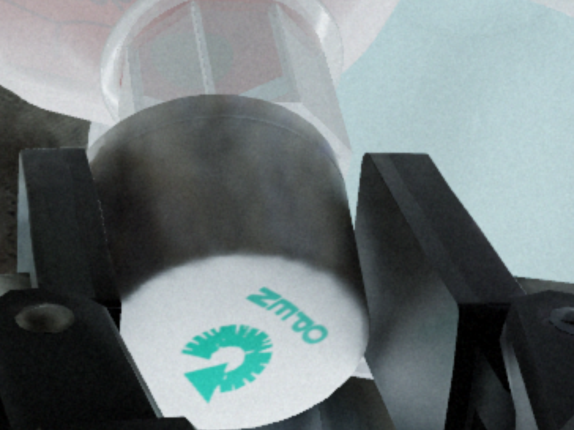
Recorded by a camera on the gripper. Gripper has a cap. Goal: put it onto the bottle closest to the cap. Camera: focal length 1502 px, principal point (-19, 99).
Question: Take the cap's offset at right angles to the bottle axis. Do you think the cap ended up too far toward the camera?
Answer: Yes
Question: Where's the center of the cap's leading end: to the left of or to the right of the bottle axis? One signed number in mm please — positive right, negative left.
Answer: -5
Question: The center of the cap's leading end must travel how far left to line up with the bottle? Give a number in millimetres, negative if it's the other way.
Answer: -5
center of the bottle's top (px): (239, 182)
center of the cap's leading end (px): (202, 198)
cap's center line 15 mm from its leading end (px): (218, 291)
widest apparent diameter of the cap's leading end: 277 px
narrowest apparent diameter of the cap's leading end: 199 px
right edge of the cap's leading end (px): (342, 175)
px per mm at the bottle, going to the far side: 5.9
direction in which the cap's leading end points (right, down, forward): [0.00, -0.64, 0.77]
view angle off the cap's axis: 44°
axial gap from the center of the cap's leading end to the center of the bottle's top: 6 mm
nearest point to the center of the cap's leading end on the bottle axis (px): (245, 214)
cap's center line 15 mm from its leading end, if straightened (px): (217, 291)
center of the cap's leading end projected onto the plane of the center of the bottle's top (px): (197, 166)
